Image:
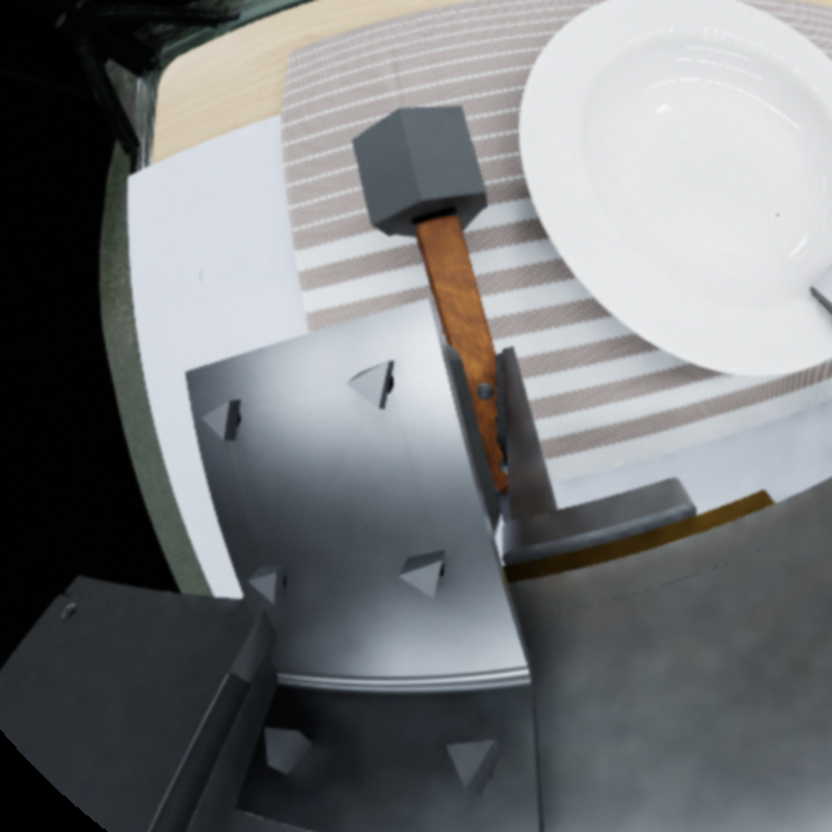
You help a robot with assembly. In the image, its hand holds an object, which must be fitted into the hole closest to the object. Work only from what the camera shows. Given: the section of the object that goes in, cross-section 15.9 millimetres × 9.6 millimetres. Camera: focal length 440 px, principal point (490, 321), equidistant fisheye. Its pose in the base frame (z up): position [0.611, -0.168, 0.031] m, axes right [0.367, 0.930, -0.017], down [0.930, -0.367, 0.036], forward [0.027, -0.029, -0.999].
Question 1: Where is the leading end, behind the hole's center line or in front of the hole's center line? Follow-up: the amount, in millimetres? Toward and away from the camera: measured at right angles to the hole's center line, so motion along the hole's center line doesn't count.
Unclear from this view: somewhere between 7.0 mm in front and 5.0 mm behind. A closer look or another angle would help.

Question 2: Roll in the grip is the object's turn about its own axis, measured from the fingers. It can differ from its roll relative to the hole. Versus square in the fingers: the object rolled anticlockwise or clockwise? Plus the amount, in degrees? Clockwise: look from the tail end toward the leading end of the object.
11° clockwise

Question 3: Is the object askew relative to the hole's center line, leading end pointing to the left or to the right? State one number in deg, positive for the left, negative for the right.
+1

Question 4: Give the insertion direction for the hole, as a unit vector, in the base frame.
[-0.99, 0.11, 0.00]

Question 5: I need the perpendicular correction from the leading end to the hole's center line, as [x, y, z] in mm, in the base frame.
[0.0, -0.3, -2.3]

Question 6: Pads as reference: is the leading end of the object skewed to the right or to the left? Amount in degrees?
1° left

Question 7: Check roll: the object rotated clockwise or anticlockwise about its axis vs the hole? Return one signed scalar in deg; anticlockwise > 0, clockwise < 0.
-8

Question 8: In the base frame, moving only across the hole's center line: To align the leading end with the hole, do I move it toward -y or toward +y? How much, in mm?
0.3 mm -y
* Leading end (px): (435, 221)
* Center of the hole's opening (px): (433, 215)
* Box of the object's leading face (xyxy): [414, 212, 456, 229]
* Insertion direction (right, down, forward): [-0.26, -0.96, -0.03]
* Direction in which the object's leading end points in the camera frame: [-0.28, -0.96, -0.01]
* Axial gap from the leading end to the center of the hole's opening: 2.7 mm
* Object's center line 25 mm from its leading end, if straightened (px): (453, 289)
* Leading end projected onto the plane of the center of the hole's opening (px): (433, 214)
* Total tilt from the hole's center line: 2°
